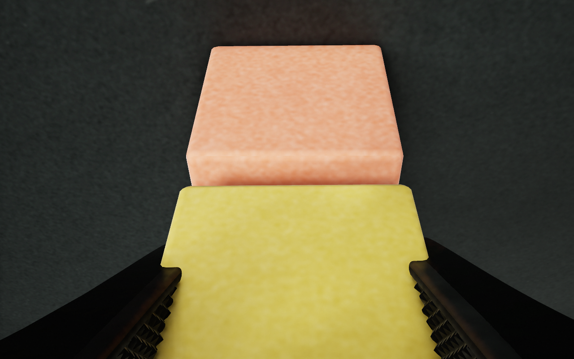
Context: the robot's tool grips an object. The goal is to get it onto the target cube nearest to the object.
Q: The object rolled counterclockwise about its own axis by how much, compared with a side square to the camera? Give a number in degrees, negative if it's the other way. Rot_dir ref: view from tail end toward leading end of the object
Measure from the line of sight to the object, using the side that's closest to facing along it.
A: 1

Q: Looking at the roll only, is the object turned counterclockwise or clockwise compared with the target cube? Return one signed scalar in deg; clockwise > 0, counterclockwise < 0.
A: 0

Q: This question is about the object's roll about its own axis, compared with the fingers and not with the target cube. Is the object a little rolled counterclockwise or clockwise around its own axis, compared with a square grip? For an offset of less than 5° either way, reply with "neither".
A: neither

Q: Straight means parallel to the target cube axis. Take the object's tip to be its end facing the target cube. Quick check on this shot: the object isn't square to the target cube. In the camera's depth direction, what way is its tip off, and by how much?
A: Away from the camera, 4°

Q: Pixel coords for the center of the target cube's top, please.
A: [294, 229]

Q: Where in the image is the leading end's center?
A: [296, 260]

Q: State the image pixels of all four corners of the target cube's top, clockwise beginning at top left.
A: [183, 155], [405, 156], [382, 288], [209, 286]

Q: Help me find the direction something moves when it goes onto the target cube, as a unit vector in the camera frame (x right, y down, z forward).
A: [0.03, -0.69, 0.73]

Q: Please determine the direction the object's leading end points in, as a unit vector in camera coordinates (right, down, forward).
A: [0.02, -0.63, 0.78]

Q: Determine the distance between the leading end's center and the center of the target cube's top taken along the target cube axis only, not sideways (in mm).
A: 7

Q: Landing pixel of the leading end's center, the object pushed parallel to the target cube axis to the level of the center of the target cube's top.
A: [296, 230]

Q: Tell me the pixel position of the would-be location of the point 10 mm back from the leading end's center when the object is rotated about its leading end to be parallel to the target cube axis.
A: [295, 311]
